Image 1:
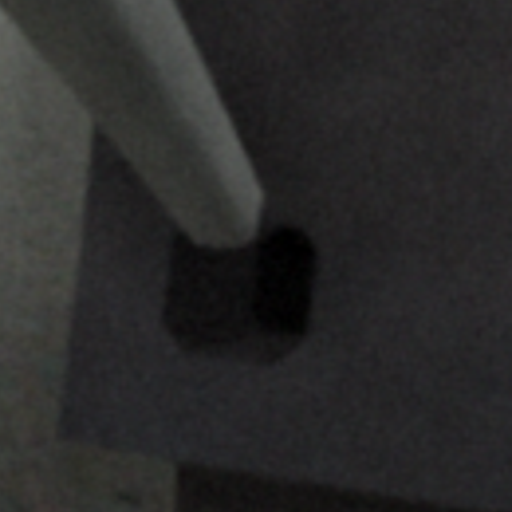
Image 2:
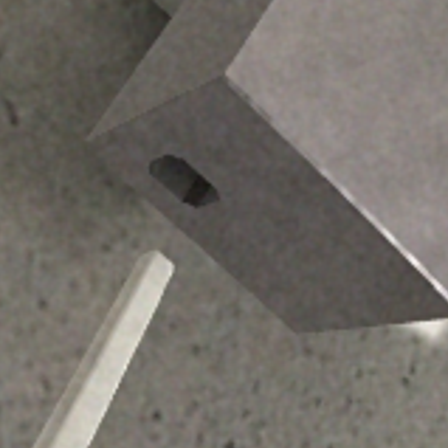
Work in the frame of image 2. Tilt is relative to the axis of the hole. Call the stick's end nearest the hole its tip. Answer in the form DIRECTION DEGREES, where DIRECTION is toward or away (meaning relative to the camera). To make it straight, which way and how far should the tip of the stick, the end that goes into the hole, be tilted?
toward 16
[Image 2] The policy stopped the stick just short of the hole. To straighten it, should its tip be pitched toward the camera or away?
Its tip should be pitched toward the camera.
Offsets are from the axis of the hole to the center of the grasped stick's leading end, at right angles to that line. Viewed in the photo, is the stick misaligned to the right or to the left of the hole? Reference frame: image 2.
Right
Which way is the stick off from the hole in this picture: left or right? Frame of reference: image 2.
right
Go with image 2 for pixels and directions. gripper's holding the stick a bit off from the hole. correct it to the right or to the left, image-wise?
to the left
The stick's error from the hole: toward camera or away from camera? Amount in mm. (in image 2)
Toward camera, 4 mm.
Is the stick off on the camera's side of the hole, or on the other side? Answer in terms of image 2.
the camera's side
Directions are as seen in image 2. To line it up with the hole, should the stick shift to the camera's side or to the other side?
the other side
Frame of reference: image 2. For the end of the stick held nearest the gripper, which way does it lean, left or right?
right
